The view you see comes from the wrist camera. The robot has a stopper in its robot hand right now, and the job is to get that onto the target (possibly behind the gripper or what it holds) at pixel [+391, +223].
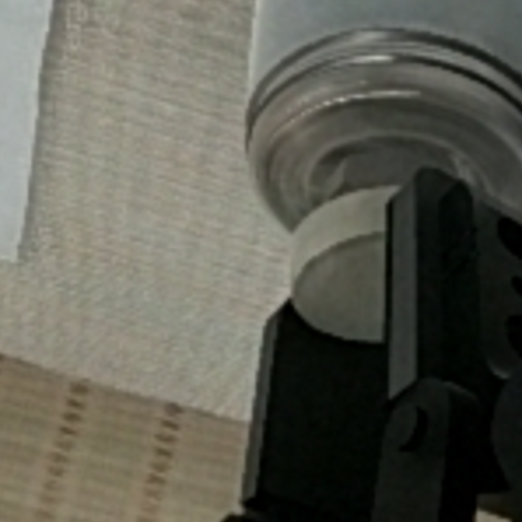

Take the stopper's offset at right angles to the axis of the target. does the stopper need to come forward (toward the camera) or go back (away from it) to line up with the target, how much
back, 2.8 mm
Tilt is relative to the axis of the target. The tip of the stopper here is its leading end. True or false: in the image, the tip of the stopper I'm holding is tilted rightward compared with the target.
False
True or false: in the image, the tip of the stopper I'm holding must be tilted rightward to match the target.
True
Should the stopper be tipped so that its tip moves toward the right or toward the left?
Its tip should move toward the right.
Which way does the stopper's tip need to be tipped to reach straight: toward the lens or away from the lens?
Toward the lens, by 2.7°.
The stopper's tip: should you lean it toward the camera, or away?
toward
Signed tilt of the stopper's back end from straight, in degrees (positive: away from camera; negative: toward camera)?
-2.7°
